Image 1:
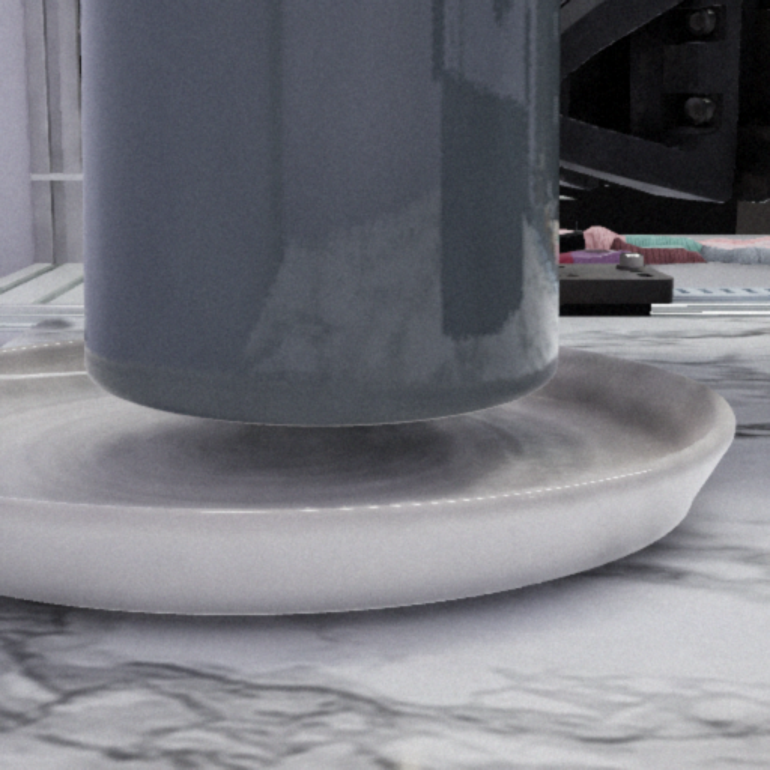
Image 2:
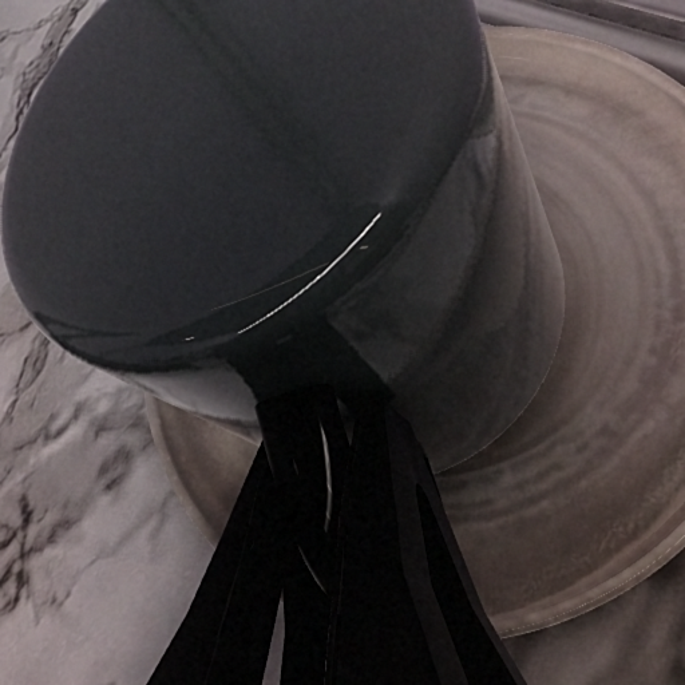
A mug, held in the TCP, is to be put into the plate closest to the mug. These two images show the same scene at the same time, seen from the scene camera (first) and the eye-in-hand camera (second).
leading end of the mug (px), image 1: [323, 363]
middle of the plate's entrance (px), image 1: [274, 390]
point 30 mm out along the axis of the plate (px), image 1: [272, 245]
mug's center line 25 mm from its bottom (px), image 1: [322, 243]
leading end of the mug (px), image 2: [384, 311]
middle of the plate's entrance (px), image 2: [411, 289]
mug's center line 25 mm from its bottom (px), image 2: [349, 272]
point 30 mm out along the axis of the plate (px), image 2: [380, 243]
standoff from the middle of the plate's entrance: 6 mm
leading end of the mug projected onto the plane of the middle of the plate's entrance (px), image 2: [390, 318]
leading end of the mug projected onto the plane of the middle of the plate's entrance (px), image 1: [323, 390]
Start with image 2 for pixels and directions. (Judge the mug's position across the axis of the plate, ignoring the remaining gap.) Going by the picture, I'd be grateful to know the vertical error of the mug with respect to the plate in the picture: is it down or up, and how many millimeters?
Down, 8 mm
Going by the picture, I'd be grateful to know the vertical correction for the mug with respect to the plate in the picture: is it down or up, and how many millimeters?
Up, 8 mm
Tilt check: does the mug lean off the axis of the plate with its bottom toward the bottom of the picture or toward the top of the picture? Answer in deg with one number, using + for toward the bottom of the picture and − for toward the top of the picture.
2.3
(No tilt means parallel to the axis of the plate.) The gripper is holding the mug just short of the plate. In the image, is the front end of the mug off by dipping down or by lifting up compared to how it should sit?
down
